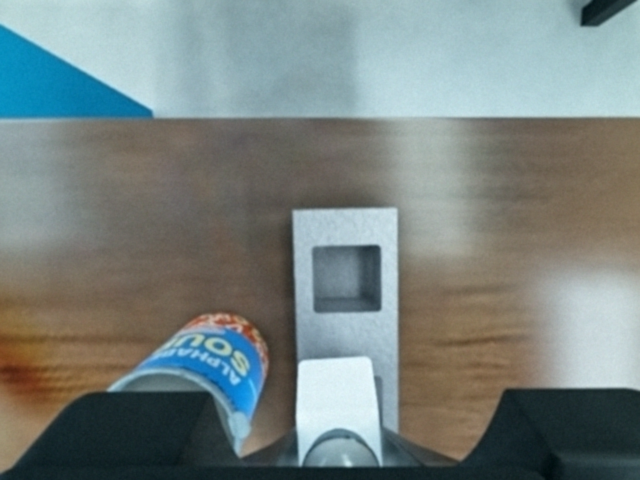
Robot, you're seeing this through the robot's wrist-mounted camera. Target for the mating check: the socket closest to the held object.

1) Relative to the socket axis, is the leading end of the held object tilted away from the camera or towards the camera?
Away
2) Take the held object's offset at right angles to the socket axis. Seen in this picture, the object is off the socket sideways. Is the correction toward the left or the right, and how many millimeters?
Toward the right, 6.1 mm
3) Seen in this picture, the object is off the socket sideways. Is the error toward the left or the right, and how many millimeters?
Toward the left, 6.1 mm
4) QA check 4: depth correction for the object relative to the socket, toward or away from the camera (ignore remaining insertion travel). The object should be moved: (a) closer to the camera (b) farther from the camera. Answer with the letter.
b
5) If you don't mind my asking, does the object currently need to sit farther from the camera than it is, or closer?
farther
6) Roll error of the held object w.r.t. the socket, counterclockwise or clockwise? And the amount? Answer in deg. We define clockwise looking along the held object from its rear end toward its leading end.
Counterclockwise, 3°
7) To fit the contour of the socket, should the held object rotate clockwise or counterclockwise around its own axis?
Clockwise
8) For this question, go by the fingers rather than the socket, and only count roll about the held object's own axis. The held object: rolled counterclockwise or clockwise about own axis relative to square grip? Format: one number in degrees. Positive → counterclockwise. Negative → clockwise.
3
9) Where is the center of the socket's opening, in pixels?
[349, 408]
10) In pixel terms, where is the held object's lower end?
[336, 393]
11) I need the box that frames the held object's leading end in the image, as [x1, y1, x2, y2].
[299, 356, 374, 431]
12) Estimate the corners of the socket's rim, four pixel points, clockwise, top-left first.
[314, 376], [382, 375], [383, 438], [316, 439]
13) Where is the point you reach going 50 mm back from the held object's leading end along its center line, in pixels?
[339, 448]
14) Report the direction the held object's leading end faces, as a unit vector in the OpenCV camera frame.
[0.03, 0.04, 1.00]
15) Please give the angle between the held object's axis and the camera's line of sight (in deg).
22°
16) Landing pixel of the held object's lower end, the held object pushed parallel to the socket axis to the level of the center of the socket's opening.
[335, 378]
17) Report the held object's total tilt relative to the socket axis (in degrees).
8°
